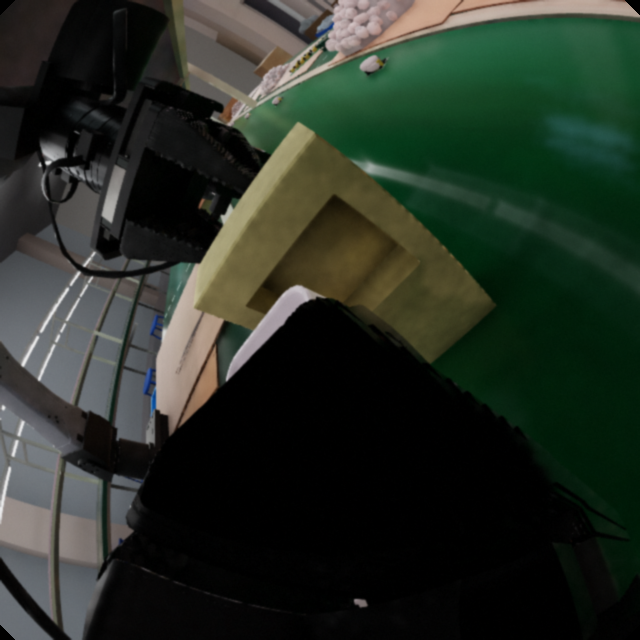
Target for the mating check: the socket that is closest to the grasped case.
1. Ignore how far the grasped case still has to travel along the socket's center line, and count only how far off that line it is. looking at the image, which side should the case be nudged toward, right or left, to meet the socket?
right

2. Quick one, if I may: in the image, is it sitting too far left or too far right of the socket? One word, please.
left

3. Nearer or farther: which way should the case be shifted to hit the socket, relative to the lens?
Nearer

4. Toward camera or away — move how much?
11.1 mm toward the camera.
